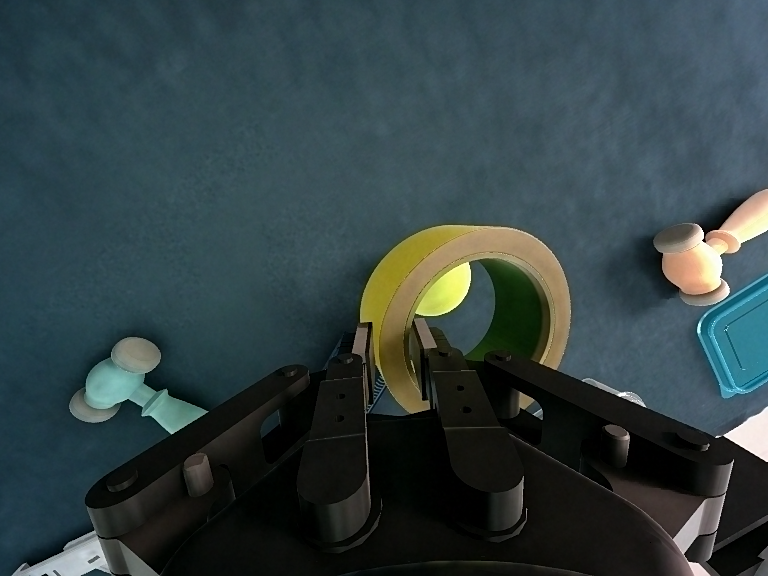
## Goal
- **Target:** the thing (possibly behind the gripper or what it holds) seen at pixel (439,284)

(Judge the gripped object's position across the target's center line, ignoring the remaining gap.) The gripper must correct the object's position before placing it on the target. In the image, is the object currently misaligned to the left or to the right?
To the left

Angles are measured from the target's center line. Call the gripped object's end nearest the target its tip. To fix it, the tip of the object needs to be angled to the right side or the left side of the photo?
It needs to be angled to the right side.

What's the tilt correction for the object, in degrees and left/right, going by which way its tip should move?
9.5° right

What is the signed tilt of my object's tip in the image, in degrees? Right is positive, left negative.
-9.5°

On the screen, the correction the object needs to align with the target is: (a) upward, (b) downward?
(a) upward

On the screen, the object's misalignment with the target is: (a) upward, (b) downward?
(b) downward

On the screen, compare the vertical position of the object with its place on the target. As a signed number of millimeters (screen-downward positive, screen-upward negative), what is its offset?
+8.9 mm
